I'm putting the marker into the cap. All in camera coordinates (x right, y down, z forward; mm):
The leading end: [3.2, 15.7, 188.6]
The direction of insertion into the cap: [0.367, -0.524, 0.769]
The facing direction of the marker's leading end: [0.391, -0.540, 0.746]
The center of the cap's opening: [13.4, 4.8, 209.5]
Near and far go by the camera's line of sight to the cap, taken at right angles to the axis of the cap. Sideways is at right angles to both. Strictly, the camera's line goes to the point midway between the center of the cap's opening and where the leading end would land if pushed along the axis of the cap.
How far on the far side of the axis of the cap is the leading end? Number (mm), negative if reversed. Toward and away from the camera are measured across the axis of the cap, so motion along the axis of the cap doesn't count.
-2.2
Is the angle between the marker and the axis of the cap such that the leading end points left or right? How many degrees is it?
Right, 1°
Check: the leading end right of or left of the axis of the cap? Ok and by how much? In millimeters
Left, 1.9 mm
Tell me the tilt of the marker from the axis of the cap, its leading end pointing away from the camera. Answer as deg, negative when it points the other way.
-2
